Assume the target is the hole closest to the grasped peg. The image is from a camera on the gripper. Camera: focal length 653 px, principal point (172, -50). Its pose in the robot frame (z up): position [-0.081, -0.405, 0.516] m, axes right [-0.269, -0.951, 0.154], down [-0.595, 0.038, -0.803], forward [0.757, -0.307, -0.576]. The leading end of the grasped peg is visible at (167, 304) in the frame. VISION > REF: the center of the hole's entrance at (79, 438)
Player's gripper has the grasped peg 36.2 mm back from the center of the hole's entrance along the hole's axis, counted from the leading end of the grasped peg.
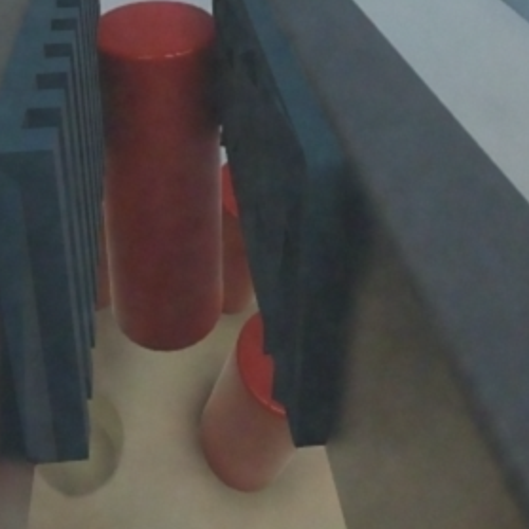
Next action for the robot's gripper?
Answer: Swing the grasped peg's upper end 14° right and 14° towards the camera, pivoting on its bottom. Shift the grasped peg 7.5 mm left and 5.4 mm towards the camera. Then slide it straight in.

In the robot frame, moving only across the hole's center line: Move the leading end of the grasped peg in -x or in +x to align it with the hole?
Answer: -x

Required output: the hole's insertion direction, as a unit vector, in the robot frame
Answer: [0.00, 0.00, -1.00]

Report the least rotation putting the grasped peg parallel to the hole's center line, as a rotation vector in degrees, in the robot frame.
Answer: [6, -18, 0]
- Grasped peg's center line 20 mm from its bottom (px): (161, 177)
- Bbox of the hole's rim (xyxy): [33, 388, 123, 494]
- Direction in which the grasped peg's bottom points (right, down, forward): [0.03, 0.94, 0.33]
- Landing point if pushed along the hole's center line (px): (134, 413)
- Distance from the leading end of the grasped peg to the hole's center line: 9.2 mm
